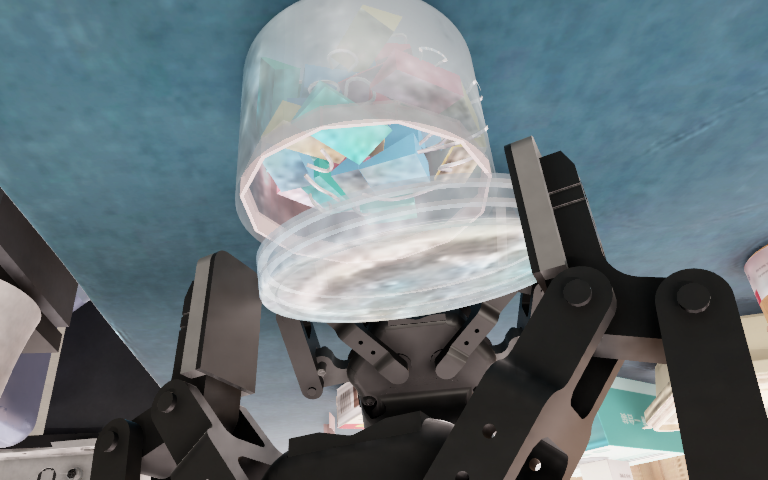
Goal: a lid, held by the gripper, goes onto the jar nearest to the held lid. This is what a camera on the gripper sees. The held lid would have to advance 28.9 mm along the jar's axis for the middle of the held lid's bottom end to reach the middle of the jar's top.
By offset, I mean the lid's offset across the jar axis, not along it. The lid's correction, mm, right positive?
-14.8 mm
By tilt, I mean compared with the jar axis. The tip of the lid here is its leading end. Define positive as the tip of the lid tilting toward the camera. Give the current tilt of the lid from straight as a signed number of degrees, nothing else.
10
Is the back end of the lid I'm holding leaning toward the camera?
No.
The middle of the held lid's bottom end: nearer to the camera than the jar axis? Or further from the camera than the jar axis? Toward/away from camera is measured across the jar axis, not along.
nearer
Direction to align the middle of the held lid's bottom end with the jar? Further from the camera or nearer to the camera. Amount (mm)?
further, 16.5 mm
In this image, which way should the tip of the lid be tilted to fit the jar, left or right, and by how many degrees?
Right, 4 degrees
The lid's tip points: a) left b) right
a
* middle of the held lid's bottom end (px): (414, 246)
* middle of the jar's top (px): (367, 204)
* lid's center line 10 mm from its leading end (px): (419, 274)
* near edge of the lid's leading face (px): (417, 177)
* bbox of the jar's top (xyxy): [242, 121, 490, 263]
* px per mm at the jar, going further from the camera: 1.5
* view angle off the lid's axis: 71°
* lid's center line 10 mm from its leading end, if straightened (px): (417, 273)
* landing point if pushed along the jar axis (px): (405, 174)
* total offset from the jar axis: 22.2 mm
